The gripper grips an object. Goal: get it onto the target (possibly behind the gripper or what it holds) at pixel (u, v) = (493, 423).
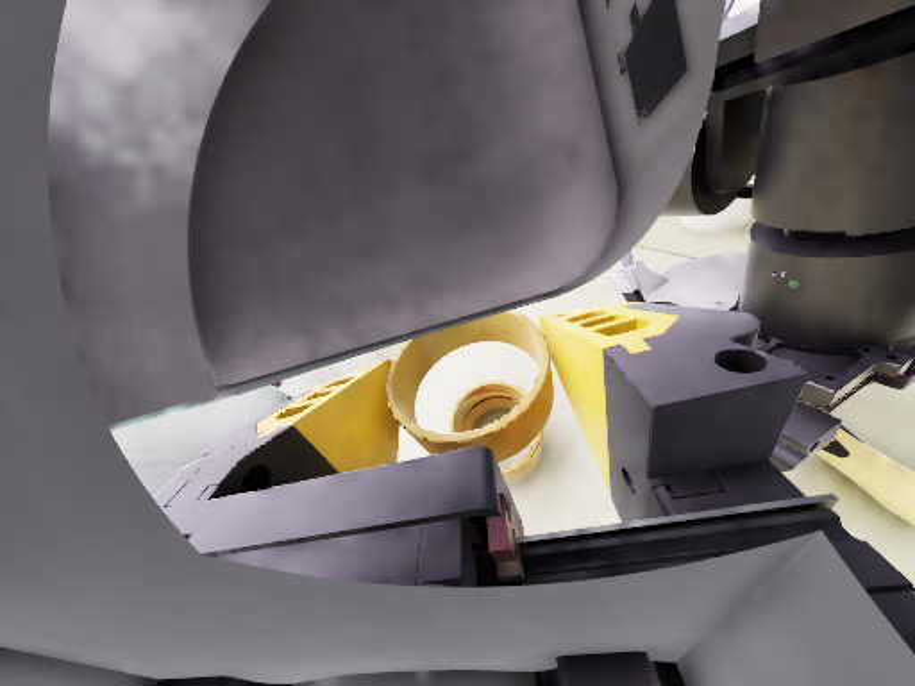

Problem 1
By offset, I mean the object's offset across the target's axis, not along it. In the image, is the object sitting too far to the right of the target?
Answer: Yes
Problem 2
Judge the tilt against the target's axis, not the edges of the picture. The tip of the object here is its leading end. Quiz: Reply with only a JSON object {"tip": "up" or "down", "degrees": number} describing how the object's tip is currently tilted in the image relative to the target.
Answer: {"tip": "down", "degrees": 10}
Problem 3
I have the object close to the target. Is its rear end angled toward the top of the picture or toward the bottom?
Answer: Top
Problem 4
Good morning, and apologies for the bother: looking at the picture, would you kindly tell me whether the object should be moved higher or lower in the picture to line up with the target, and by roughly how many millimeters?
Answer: Higher, by 10.0 mm
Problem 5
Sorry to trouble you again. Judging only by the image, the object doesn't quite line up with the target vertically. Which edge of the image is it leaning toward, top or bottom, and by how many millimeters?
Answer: Bottom, 10.0 mm
